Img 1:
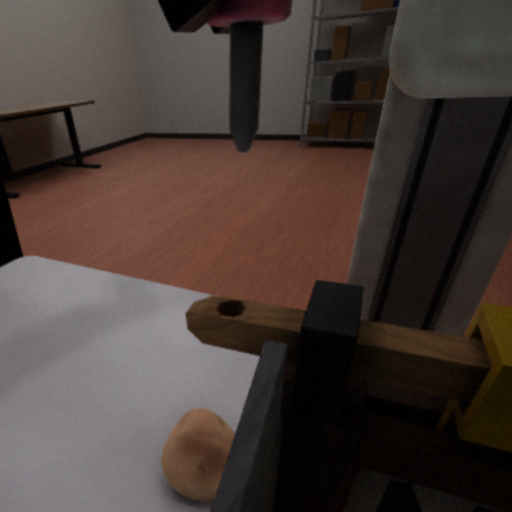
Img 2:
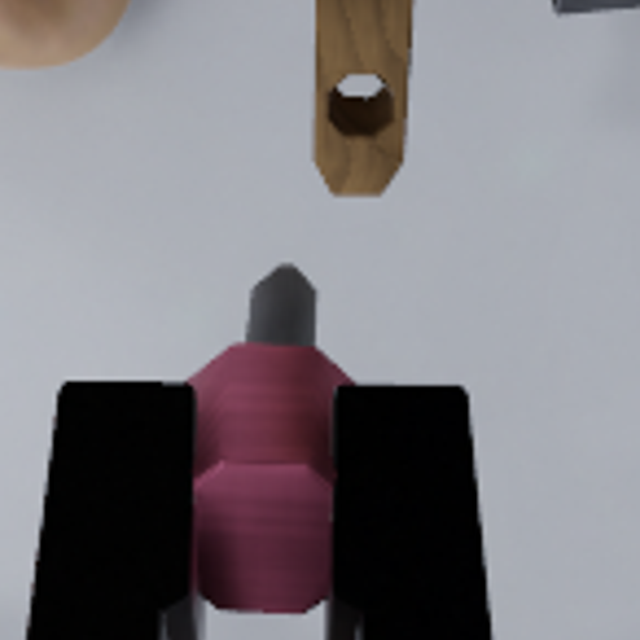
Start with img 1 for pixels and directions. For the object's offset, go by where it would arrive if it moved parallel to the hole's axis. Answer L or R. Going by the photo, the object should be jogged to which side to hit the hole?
L
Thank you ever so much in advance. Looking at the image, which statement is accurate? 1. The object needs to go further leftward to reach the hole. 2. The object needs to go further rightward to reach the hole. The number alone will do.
1
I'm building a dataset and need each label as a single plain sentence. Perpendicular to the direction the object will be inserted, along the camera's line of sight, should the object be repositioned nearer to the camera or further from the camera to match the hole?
It should be repositioned nearer to the camera.
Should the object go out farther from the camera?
No
